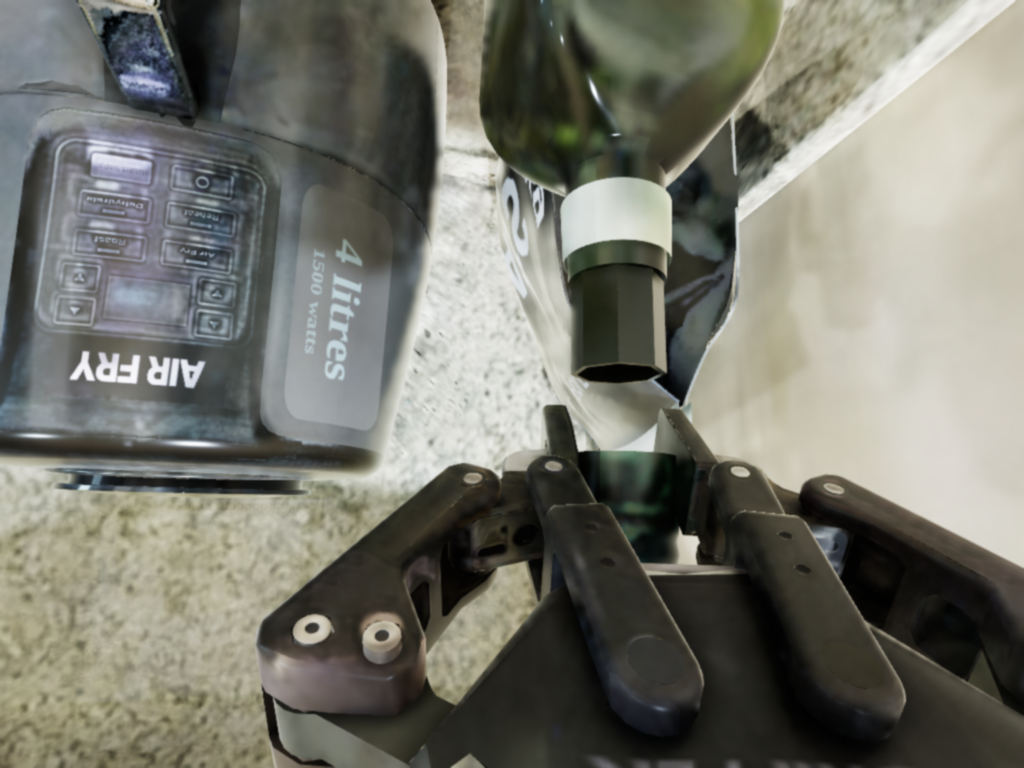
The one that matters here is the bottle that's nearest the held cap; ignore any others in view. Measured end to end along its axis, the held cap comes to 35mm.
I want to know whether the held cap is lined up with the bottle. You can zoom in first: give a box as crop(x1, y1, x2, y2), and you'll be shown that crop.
crop(500, 330, 740, 570)
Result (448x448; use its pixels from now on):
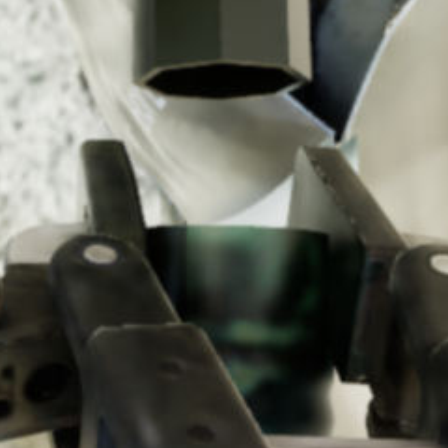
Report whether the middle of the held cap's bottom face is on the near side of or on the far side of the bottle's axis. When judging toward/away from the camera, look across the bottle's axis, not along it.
far side
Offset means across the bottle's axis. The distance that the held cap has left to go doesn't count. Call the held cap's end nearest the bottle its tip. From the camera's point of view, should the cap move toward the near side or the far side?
Toward the near side.
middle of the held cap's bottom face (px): (223, 234)
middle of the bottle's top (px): (220, 82)
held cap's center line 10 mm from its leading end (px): (224, 301)
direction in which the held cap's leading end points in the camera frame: [0.03, -0.98, 0.21]
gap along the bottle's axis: 21.1 mm
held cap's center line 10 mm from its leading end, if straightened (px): (225, 301)
